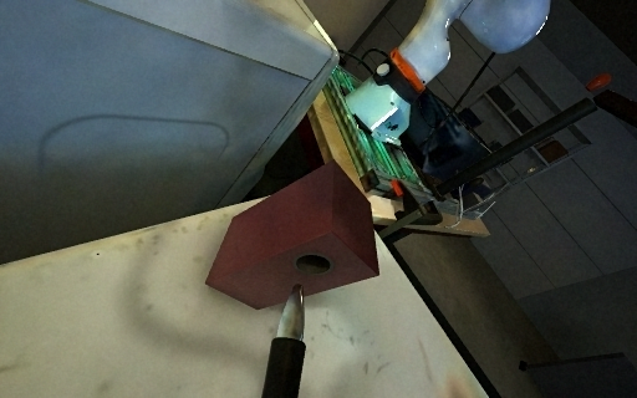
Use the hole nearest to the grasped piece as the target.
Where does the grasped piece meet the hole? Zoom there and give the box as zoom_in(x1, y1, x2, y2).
zoom_in(200, 198, 400, 398)
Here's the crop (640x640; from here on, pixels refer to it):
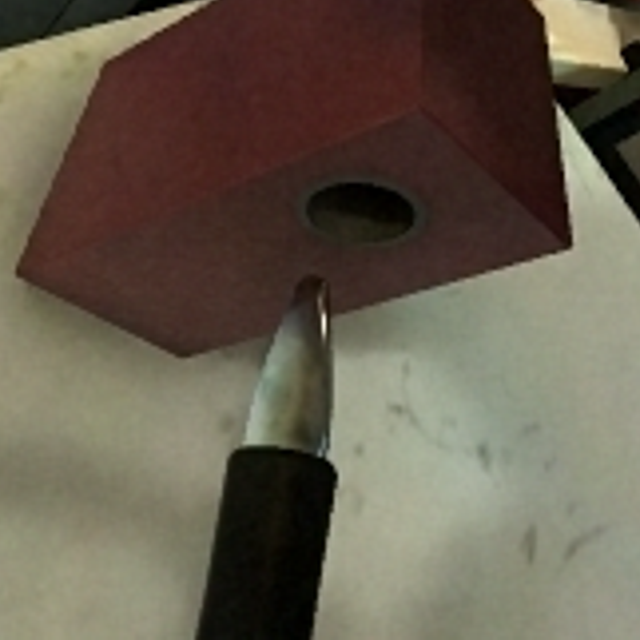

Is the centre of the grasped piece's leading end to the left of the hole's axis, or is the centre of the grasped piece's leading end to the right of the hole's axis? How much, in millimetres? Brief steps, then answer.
Leading end at x=314, y=279, hole at x=360, y=214
Gap along the axis ≈ 8.3 mm
Pushed straight in, it lands at x=322, y=217
Its miss has a component of 37.6 px to the left
Scale that way ≈ 7.99 px/mm
Offset = 37.6 / 7.99 = 4.7 mm
Answer: 4.7 mm left

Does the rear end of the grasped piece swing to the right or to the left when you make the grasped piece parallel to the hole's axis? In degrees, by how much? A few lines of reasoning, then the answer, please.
Leading end at x=314, y=279
30 mm back along its center line: x=262, y=594
If it were straight, that would be at x=272, y=592
The difference has a component of 10.3 px to the left
At about 10.95 px/mm, that's 10.3 / 10.95 = 0.9 mm
Its rear end leans asin(0.9 / 30) = 2° that way, so its leading end points to the right
Answer: 2° right

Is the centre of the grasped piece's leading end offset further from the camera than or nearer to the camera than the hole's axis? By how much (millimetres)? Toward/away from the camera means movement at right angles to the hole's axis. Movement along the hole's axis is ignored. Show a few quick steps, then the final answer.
Leading end at x=314, y=279, hole at x=360, y=214
Gap along the axis ≈ 8.3 mm
Pushed straight in, it lands at x=322, y=217
Its miss has a component of 7.1 px further from the camera
Scale that way ≈ 4.24 px/mm
Offset = 7.1 / 4.24 = 1.7 mm
Answer: 1.7 mm further

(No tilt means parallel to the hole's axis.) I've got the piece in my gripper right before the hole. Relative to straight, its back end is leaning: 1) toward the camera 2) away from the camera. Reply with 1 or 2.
2

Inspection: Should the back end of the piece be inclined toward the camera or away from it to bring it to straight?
The back end should be inclined 4° toward the camera.

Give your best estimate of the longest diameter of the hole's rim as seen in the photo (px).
110

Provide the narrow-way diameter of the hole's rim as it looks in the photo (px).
59

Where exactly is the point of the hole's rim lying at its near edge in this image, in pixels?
x=365, y=183

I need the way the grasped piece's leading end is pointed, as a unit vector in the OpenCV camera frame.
[0.10, -0.73, 0.68]

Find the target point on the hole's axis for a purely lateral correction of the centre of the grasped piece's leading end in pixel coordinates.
x=354, y=277
